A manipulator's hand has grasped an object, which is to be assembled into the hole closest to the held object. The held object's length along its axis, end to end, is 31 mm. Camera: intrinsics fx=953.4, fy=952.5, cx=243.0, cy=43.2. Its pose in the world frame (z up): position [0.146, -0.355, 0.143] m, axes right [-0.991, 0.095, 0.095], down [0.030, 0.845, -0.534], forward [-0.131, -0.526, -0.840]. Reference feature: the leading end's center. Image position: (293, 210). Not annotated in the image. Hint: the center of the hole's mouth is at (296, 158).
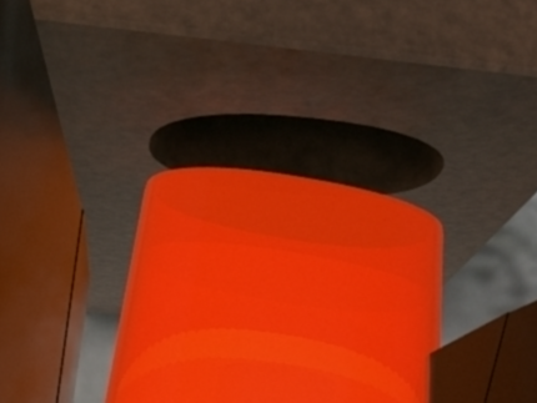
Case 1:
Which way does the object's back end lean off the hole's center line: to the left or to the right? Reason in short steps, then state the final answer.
Leading end at (293, 210)
10 mm back along its center line: (281, 323)
If it were straight, that would be at (291, 324)
The difference has a component of 9.8 px to the left
At about 12.24 px/mm, that's 9.8 / 12.24 = 0.8 mm
Its back end leans asin(0.8 / 10) = 5° that way, so its leading end points to the right
Final answer: left
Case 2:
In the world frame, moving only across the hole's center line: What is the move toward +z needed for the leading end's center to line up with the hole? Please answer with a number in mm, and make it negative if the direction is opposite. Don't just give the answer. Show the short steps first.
Move to the right ≈ 0.2 mm, along [-0.98, 0.14, 0.13]
Move away from the viewer ≈ 3.1 mm, along [-0.13, 0.02, -0.99]
z: 0.2 × 0.13 + 3.1 × -0.99 = -3.0 mm
Final answer: -3.0
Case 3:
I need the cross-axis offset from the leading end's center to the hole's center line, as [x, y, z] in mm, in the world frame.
[-0.6, 0.1, -3.0]
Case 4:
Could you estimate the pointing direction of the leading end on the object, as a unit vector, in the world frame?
[-0.22, -0.98, 0.01]
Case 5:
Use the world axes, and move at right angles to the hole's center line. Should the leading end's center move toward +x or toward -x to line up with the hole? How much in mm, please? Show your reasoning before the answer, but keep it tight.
Move to the right ≈ 0.2 mm, along [-0.98, 0.14, 0.13]
Move away from the viewer ≈ 3.1 mm, along [-0.13, 0.02, -0.99]
x: 0.2 × -0.98 + 3.1 × -0.13 = -0.6 mm
Final answer: -x, 0.6 mm
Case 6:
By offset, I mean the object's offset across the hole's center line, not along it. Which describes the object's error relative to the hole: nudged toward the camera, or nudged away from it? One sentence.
It's nudged toward the camera.
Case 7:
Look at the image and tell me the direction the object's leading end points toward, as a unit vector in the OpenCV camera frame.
[0.13, -0.84, 0.53]
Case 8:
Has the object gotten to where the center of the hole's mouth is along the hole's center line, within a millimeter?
no
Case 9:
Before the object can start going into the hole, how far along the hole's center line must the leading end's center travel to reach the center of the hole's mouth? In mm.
6.5 mm
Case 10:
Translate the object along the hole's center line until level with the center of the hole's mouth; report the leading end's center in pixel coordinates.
(294, 143)
